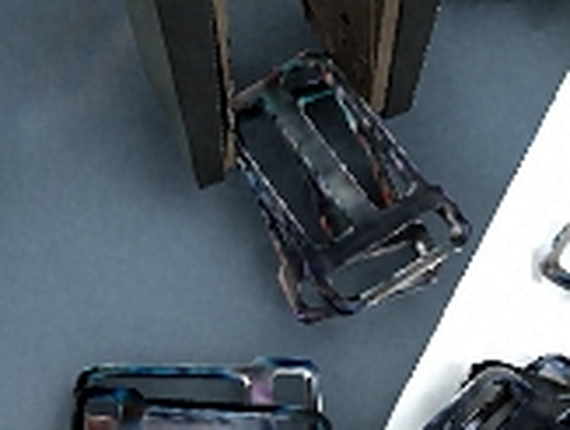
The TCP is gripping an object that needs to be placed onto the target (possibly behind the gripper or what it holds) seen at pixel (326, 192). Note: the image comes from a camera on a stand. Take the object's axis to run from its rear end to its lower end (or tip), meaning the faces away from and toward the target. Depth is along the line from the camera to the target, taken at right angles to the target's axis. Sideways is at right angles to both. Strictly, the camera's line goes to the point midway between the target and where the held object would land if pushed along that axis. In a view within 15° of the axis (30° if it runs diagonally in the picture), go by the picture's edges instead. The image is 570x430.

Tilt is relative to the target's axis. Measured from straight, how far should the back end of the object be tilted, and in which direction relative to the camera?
4°, away from the camera
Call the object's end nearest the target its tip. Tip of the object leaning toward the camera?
No
